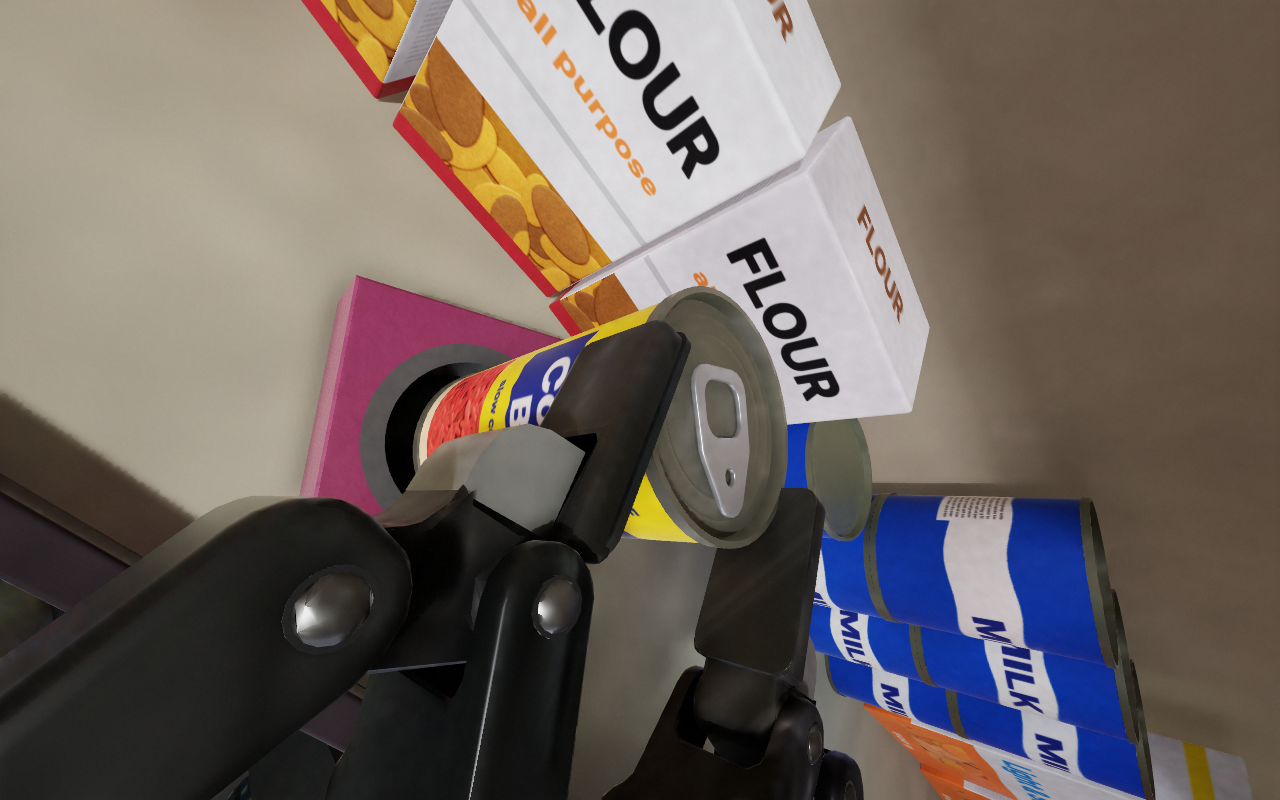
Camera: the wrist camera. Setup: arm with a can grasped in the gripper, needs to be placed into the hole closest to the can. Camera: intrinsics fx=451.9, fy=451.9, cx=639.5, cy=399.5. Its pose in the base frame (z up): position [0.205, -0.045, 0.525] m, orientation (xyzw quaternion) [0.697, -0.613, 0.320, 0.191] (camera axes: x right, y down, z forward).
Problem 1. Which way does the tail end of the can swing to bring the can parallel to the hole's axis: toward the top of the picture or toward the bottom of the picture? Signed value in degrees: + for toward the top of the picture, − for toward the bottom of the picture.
-1
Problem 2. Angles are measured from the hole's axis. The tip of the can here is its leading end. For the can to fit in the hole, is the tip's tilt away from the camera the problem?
No
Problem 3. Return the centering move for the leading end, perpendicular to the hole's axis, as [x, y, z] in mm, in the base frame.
[2.5, 5.8, 0.0]
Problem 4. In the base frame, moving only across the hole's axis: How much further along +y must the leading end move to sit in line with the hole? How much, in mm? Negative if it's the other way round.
+5.8
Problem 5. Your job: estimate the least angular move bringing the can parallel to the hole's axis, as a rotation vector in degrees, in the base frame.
[-5, -3, 0]
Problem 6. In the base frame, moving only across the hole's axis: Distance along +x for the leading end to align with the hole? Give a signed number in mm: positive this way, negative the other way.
+2.5
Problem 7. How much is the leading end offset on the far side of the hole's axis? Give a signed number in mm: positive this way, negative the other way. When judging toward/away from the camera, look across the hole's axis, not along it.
+5.1
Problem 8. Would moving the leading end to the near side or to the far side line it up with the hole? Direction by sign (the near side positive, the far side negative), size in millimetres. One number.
+5.1
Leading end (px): (494, 449)
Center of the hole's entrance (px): (474, 441)
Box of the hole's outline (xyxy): [385, 362, 544, 523]
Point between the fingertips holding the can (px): (718, 419)
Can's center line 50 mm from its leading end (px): (592, 434)
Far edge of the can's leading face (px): (556, 441)
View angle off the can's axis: 30°
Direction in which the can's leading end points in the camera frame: [-0.74, 0.15, 0.66]
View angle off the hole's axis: 23°
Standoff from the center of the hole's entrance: 3.6 mm
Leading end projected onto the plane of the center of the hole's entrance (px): (489, 450)
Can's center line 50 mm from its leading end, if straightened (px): (580, 440)
